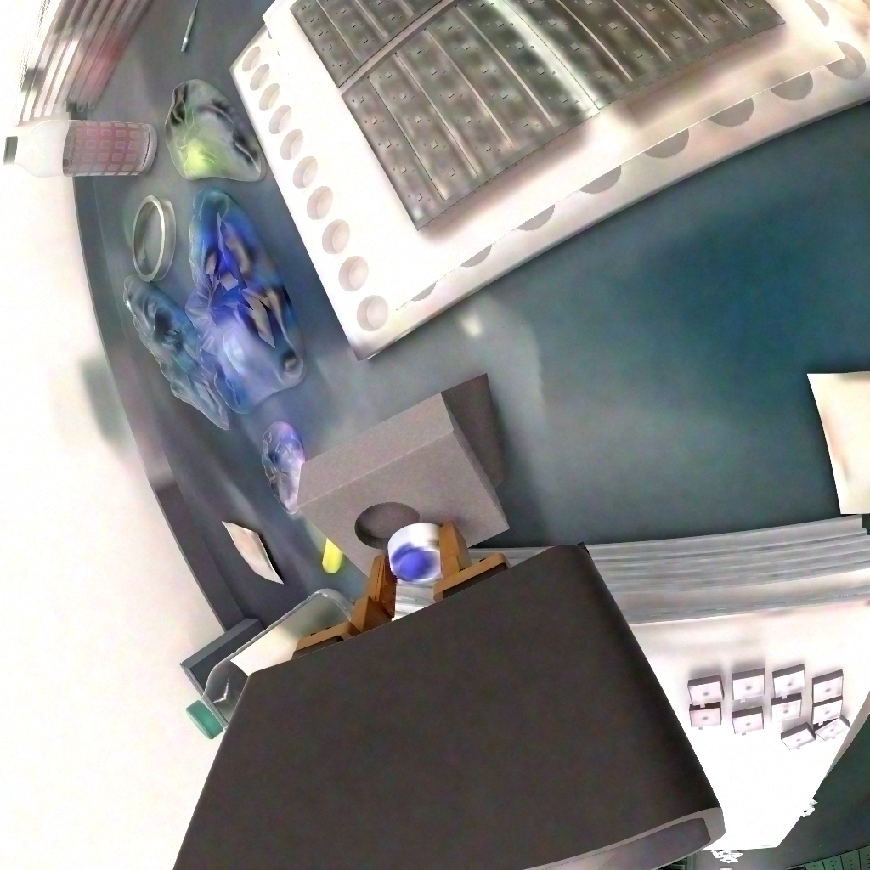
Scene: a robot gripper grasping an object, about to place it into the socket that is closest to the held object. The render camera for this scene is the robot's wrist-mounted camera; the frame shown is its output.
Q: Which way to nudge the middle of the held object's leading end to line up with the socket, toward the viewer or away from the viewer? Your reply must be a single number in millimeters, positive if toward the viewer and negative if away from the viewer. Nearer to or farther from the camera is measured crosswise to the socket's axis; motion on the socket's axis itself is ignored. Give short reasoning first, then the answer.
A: Leading end at [419, 544], socket at [388, 527]
Gap along the axis ≈ 2.7 mm
Pushed straight in, it lands at [418, 540]
Its miss has a component of 17.6 px away from the viewer
Scale that way ≈ 1.37 px/mm
Offset = 17.6 / 1.37 = 12.8 mm
Final answer: +12.8

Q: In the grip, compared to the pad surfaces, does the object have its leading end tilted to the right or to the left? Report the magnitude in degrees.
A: 0 deg

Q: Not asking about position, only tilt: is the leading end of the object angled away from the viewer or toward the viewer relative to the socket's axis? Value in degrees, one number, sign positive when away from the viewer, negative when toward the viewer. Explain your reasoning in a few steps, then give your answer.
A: If it were straight, the object would be seen about 49° from end-on
It's seen about 49° from end-on
Its rear end leans 49 - 49 = 0°
Final answer: 0

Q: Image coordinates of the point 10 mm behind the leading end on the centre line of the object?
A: [422, 560]

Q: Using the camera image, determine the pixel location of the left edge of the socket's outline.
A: [354, 531]

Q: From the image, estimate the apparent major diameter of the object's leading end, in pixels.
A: 62 px

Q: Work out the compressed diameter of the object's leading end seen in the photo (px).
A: 40 px

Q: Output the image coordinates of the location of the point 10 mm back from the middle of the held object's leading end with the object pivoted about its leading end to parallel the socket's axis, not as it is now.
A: [422, 559]

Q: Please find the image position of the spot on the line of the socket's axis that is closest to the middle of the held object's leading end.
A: [389, 531]
